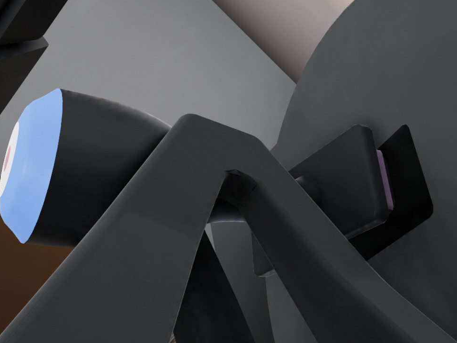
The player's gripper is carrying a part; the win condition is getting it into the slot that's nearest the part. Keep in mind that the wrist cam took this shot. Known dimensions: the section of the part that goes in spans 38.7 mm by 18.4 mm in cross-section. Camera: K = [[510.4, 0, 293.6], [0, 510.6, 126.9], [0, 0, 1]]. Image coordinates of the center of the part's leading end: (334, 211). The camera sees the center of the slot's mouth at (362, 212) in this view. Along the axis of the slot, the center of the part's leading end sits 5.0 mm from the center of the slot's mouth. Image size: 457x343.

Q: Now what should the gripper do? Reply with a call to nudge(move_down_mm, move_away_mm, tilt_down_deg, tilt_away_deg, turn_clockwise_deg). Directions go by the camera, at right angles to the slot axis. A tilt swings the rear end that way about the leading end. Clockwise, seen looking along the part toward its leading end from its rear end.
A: nudge(-0.3, -2.7, 3, 9, -5)
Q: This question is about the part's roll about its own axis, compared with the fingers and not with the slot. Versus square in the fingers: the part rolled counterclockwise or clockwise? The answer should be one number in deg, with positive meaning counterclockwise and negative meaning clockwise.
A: -20
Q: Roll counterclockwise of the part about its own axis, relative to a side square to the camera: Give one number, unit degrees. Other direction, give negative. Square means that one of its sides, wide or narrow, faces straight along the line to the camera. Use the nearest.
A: 26
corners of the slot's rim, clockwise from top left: (311, 211), (406, 120), (435, 213), (324, 290)
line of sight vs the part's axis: 50 deg
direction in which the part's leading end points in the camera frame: [0.81, 0.21, 0.55]
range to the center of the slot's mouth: 10.7 cm
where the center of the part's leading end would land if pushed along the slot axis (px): (355, 213)
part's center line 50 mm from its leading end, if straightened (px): (73, 187)
